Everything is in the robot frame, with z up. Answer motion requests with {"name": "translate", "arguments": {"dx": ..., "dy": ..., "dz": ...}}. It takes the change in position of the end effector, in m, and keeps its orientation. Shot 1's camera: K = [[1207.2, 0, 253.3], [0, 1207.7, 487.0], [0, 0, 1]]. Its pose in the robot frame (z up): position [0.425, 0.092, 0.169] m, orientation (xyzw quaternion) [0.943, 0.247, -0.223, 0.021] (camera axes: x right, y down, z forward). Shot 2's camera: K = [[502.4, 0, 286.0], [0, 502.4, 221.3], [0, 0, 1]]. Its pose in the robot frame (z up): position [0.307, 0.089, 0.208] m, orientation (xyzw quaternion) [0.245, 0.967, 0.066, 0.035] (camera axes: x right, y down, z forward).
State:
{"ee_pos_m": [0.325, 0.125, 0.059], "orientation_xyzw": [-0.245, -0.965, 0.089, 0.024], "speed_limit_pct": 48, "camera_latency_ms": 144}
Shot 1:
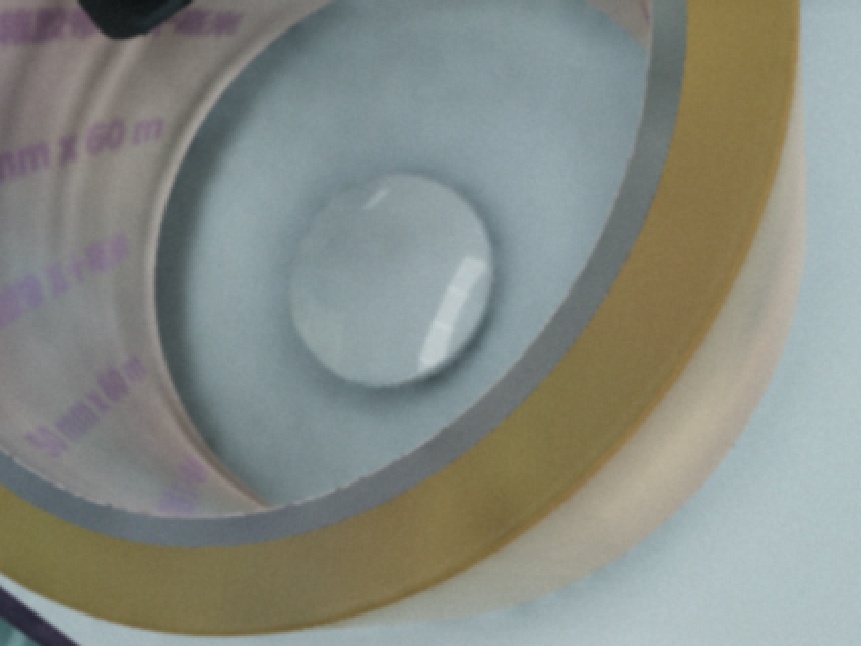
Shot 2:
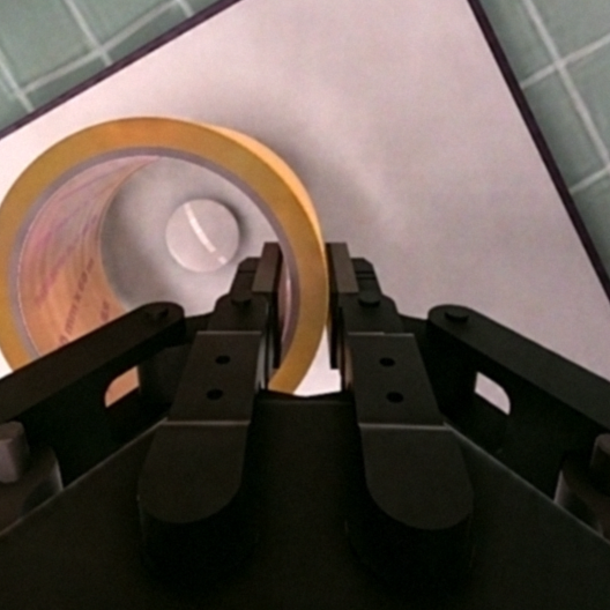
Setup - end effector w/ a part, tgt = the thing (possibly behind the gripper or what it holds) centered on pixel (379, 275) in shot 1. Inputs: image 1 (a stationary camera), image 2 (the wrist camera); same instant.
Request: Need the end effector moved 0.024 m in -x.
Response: {"name": "translate", "arguments": {"dx": -0.024, "dy": 0.000, "dz": 0.000}}
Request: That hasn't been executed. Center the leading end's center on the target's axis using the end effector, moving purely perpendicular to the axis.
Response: {"name": "translate", "arguments": {"dx": -0.003, "dy": -0.004, "dz": 0.000}}
